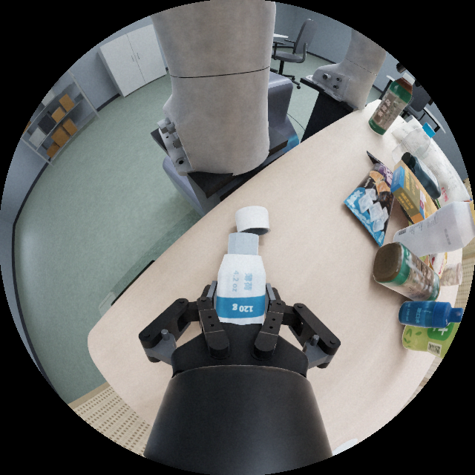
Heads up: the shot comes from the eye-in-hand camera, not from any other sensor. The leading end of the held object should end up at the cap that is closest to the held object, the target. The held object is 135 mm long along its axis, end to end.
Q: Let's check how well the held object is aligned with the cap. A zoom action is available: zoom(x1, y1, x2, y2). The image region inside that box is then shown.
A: zoom(150, 180, 310, 340)
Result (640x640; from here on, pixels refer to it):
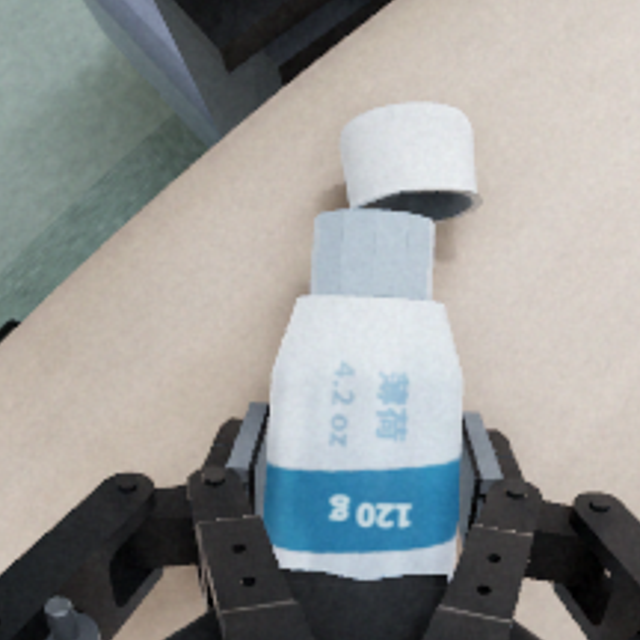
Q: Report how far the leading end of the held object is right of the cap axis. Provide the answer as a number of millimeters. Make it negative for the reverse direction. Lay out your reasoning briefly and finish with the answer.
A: Leading end at (374, 220), cap at (414, 209)
Gap along the axis ≈ 4.6 mm
Pushed straight in, it lands at (372, 204)
Its miss has a component of 40.6 px left
Scale that way ≈ 3.56 px/mm
Offset = 40.6 / 3.56 = 11.4 mm
=> -11.4
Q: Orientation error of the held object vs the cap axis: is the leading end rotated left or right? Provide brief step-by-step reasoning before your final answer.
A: Leading end at (374, 220)
50 mm back along its center line: (365, 407)
If it were straight, that would be at (392, 407)
The difference has a component of 27.1 px left
At about 3.81 px/mm, that's 27.1 / 3.81 = 7.1 mm
Its back end leans asin(7.1 / 50) = 8° that way, so its leading end points right
=> right
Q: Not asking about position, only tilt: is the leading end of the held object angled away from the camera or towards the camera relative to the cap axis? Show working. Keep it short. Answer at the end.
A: If it were straight, the held object would be seen about 75° from end-on
It's seen about 79° from end-on
Its back end leans 79 - 75 = 4° away from the camera, so its leading end points towards the camera
=> towards
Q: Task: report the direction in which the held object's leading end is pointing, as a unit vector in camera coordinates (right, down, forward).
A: [0.05, -0.98, 0.17]
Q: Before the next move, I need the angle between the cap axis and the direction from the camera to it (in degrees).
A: 74°
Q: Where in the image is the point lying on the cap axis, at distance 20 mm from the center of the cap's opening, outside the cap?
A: (422, 278)
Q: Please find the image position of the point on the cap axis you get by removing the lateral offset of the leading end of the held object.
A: (416, 225)
